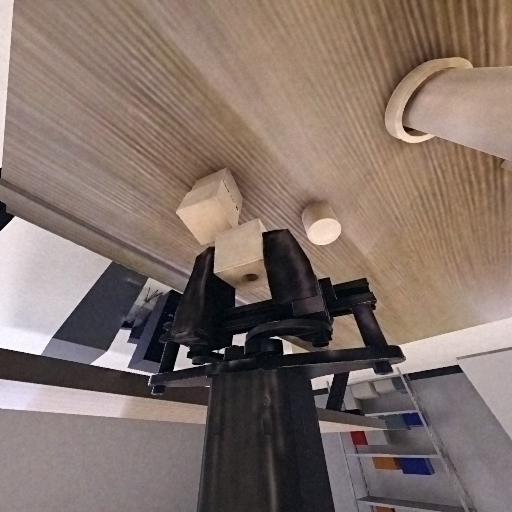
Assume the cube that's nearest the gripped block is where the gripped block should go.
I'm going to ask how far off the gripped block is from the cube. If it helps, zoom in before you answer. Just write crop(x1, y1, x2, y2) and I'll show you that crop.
crop(130, 110, 380, 360)
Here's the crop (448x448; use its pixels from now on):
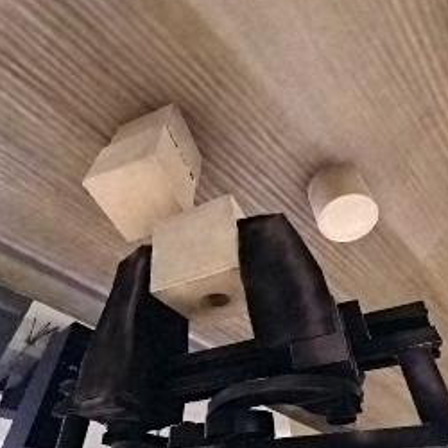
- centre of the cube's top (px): (138, 204)
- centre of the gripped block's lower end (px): (210, 232)
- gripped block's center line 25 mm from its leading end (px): (214, 294)
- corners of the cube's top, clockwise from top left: (80, 182), (152, 154), (192, 223), (127, 243)
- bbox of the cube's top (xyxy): [80, 154, 192, 243]
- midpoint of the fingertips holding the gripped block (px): (211, 253)
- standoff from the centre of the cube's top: 11.5 mm
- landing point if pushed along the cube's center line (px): (211, 213)
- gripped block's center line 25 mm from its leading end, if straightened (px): (207, 284)

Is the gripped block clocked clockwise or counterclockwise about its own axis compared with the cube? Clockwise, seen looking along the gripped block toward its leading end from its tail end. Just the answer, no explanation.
counterclockwise

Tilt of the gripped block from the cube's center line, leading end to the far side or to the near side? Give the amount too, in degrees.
near side, 11°

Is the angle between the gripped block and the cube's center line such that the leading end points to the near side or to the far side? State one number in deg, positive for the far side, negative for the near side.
-11

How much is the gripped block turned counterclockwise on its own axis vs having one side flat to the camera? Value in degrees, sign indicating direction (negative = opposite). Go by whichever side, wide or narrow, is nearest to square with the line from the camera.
+24

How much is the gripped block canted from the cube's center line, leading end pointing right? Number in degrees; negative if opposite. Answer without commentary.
-7
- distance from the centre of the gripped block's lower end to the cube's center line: 27.5 mm
